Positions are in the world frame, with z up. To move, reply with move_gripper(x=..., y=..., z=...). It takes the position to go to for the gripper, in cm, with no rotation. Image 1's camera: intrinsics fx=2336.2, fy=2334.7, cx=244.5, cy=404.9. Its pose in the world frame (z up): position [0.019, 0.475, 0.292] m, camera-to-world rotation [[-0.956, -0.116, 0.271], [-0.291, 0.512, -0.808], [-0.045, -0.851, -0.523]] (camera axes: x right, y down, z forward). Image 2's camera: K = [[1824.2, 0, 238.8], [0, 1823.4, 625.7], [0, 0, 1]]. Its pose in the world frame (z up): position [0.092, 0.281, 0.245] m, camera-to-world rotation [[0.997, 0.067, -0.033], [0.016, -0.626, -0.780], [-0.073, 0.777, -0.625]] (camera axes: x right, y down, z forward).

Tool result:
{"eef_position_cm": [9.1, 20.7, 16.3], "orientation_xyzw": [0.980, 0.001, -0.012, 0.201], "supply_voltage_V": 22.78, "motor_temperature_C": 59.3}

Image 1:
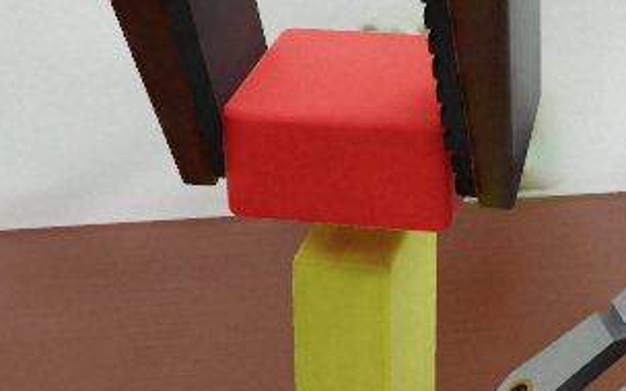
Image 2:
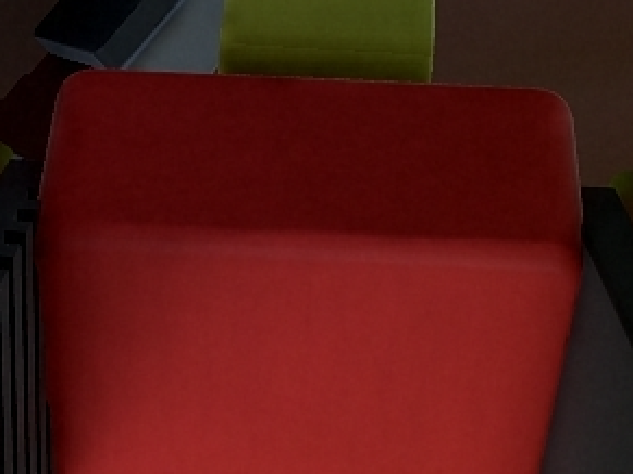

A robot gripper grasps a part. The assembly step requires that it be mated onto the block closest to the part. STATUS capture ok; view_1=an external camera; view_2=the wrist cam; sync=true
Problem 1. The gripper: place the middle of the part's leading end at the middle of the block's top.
move_gripper(x=9.1, y=20.5, z=15.6)
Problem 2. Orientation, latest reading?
[0.980, 0.001, -0.012, 0.201]
